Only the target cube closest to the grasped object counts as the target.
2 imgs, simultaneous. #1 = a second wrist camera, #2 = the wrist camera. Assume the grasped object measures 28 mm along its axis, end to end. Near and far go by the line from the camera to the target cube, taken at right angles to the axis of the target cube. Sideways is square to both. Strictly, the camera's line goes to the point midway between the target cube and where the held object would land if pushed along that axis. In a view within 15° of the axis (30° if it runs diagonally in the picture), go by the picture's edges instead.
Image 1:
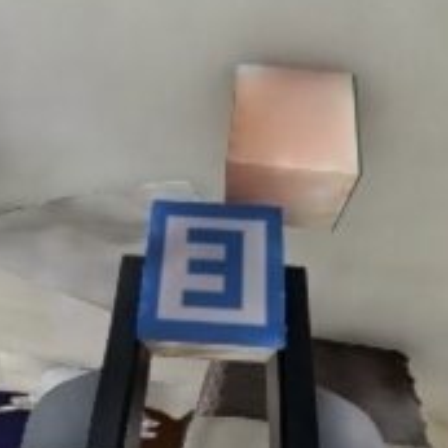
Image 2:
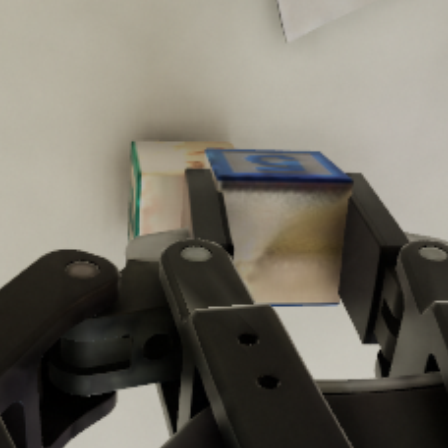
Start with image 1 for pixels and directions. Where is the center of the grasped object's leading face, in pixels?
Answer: (216, 224)
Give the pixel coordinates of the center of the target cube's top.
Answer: (285, 200)
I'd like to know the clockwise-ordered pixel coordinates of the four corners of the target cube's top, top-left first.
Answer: (225, 160), (364, 175), (334, 233), (221, 220)
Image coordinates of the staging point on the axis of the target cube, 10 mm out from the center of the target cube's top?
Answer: (283, 240)
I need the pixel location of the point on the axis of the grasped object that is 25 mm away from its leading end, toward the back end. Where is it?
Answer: (210, 335)
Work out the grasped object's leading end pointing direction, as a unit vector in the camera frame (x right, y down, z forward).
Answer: [0.06, -0.86, 0.50]
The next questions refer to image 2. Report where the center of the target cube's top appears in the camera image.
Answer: (192, 228)
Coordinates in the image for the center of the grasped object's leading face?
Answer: (259, 206)
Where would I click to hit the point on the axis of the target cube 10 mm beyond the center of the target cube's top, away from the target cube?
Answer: (198, 245)
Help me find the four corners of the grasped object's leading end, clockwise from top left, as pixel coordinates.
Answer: (204, 147), (321, 150), (311, 261), (198, 260)
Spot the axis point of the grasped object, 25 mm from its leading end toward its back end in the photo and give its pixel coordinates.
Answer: (278, 239)
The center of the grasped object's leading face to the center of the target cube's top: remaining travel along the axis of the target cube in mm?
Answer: 4.3 mm
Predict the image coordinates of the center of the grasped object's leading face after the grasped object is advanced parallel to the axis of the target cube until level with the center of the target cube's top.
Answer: (255, 200)
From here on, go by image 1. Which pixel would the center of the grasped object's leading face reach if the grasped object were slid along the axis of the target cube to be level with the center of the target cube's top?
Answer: (218, 208)
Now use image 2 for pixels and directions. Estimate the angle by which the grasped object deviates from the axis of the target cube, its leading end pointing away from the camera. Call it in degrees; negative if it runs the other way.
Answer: 6.5
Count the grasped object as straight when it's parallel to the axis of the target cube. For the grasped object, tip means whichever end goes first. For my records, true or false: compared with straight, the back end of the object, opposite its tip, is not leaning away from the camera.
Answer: True
